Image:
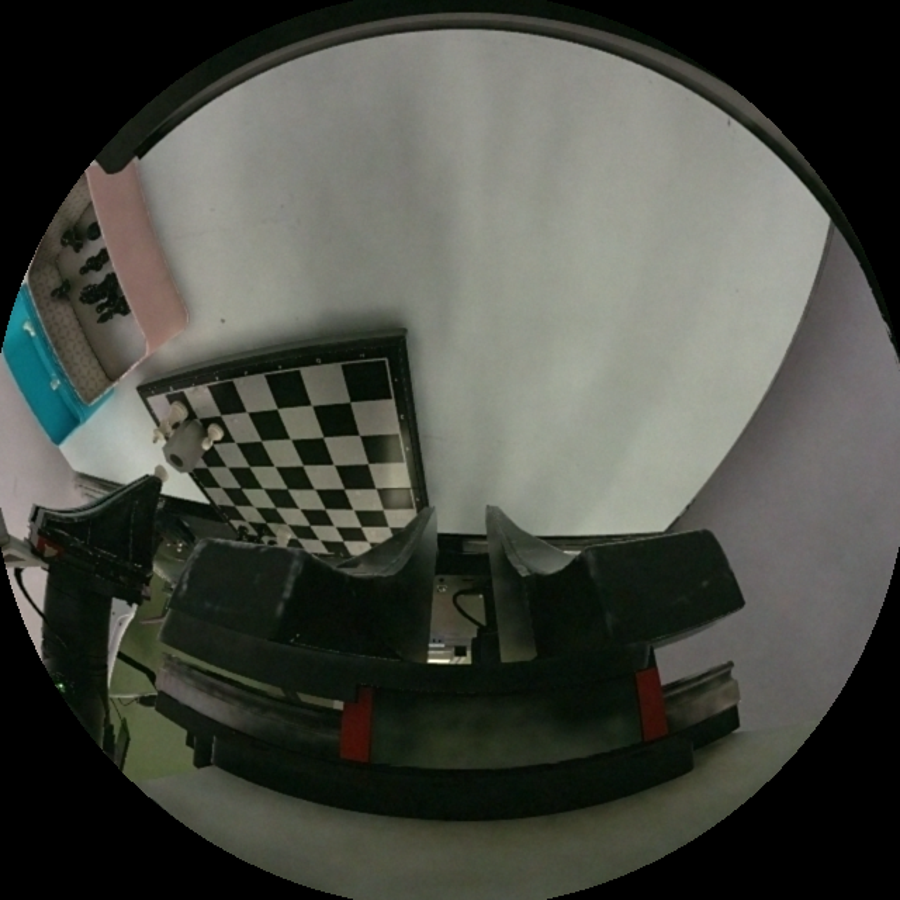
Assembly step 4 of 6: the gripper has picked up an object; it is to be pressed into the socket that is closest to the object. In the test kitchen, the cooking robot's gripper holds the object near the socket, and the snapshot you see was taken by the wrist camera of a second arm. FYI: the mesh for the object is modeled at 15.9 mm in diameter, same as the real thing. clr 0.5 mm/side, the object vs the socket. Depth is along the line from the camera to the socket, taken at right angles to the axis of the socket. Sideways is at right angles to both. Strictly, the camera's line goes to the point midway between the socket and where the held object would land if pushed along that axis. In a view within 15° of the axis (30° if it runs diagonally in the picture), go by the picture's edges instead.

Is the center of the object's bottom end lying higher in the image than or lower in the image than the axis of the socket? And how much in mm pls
higher, 3.9 mm

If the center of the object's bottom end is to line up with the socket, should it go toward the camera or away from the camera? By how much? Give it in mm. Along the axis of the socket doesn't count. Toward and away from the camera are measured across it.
Unclear from this view: somewhere between 7.0 mm toward and 5.0 mm away. A closer look or another angle would help.

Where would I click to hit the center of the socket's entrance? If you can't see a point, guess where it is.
(176, 460)

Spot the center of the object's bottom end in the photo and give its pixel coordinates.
(163, 472)

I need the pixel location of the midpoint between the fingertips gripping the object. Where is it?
(146, 474)

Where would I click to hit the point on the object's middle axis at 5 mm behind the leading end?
(159, 475)

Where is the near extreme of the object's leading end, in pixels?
(165, 469)

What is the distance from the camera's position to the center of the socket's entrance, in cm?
32.2 cm

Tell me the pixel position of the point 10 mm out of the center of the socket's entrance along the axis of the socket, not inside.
(170, 468)

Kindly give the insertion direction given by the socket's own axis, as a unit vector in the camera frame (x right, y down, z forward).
[0.00, -0.67, 0.74]

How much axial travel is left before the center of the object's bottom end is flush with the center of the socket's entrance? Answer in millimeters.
18.1 mm

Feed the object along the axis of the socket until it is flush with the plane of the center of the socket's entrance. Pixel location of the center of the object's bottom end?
(173, 457)
